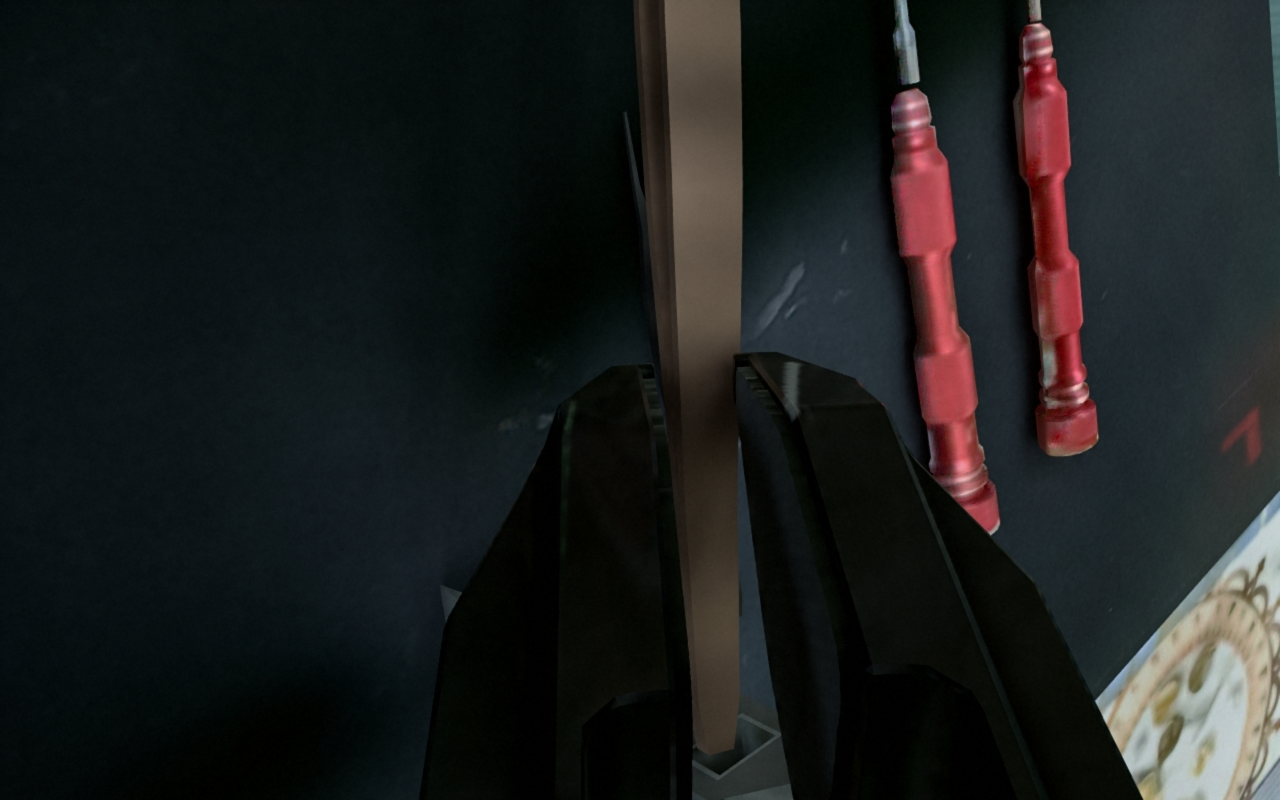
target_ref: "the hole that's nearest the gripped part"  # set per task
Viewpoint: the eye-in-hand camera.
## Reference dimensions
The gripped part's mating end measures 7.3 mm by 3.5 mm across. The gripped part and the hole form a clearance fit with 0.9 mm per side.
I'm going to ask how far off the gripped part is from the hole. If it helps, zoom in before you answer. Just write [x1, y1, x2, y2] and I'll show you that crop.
[520, 350, 970, 800]
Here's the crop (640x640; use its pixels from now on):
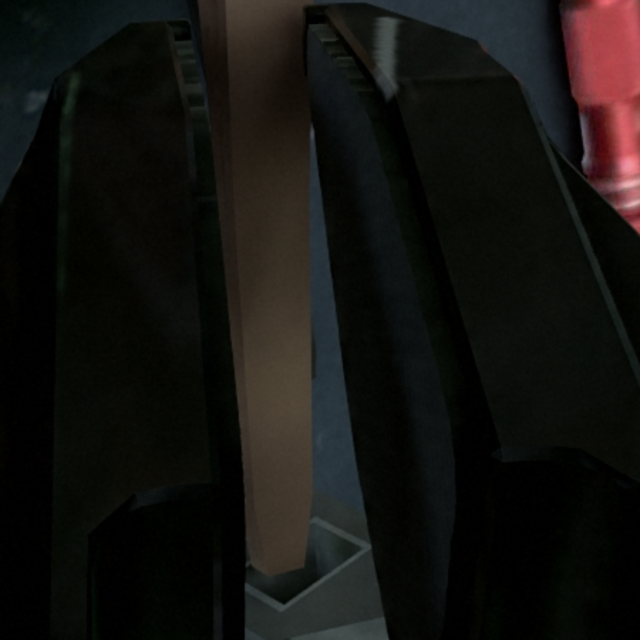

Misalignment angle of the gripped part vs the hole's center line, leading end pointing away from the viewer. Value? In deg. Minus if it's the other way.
-14

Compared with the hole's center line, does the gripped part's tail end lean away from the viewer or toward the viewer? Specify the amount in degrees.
Away, 14°

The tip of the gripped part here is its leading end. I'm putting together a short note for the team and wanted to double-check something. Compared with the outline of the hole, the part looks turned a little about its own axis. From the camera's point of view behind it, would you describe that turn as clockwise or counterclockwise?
Clockwise

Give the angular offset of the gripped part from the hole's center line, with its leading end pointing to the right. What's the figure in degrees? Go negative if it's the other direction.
-2

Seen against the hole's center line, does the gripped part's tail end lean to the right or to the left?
Right

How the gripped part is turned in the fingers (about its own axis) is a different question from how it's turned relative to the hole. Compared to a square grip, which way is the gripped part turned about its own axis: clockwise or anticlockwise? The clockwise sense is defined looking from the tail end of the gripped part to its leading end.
Anticlockwise

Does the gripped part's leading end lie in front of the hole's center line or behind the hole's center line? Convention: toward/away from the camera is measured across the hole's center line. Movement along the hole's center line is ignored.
In front

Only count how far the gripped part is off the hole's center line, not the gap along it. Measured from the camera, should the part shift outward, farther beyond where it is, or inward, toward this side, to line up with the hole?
Outward

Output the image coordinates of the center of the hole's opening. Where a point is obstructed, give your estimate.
(299, 562)

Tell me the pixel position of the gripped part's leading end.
(277, 566)

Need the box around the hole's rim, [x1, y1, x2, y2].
[233, 522, 363, 605]

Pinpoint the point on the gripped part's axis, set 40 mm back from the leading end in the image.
(256, 43)

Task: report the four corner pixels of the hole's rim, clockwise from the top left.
(233, 575), (313, 522), (363, 548), (283, 605)

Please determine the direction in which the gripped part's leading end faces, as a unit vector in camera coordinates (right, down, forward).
[0.04, 1.00, 0.04]

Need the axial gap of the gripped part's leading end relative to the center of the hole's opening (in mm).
1.3 mm

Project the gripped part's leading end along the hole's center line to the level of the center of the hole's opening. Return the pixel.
(279, 581)

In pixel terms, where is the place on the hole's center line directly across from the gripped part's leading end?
(298, 547)

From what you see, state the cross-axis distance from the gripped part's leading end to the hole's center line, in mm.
2.8 mm
